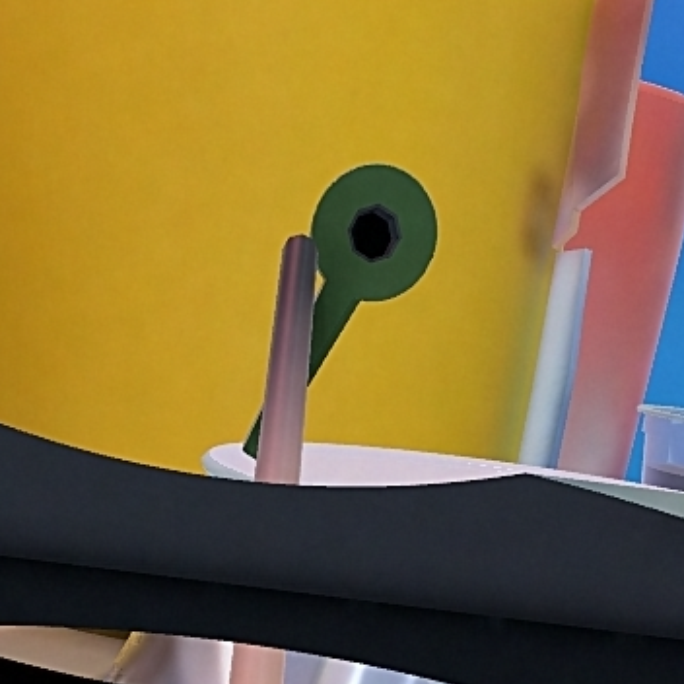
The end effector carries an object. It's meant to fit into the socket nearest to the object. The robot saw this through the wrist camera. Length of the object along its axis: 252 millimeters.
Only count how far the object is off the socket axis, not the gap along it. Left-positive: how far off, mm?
10.1 mm
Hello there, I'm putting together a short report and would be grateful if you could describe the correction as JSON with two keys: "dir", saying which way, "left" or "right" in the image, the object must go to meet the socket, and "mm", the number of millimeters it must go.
{"dir": "right", "mm": 10.1}
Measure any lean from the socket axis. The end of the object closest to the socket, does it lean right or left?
It leans right.
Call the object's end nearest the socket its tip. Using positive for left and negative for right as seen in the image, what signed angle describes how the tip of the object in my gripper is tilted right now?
-3°
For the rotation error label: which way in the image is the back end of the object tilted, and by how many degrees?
Left, 3°
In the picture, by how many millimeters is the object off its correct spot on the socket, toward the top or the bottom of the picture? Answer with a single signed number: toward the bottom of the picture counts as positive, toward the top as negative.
+2.2 mm
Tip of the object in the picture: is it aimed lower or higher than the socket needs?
higher
